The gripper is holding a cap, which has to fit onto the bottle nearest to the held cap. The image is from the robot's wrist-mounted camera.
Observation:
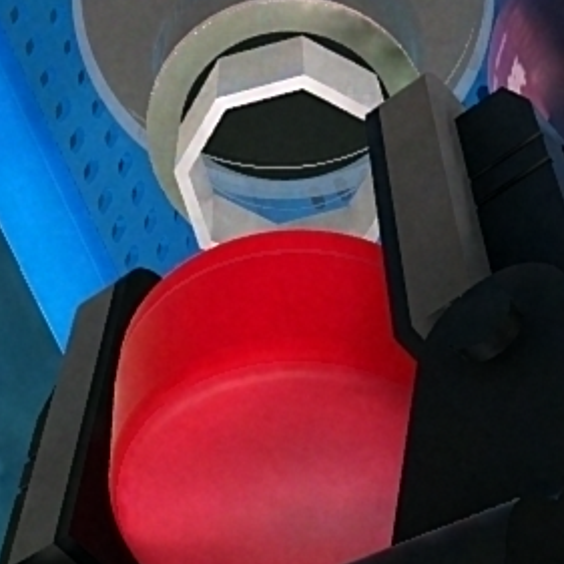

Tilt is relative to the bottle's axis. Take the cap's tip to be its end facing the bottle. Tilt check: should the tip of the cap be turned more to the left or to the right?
left

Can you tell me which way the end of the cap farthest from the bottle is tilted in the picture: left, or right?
Left

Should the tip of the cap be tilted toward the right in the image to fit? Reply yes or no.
no

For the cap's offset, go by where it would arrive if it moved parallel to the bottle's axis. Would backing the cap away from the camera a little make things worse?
No

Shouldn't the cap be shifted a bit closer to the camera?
No

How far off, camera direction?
1.5 mm too close to the camera.

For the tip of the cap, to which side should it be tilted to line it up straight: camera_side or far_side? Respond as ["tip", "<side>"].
["tip", "far_side"]

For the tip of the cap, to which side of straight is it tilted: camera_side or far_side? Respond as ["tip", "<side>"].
["tip", "camera_side"]

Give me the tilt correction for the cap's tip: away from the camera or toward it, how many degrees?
Away from the camera, 6°
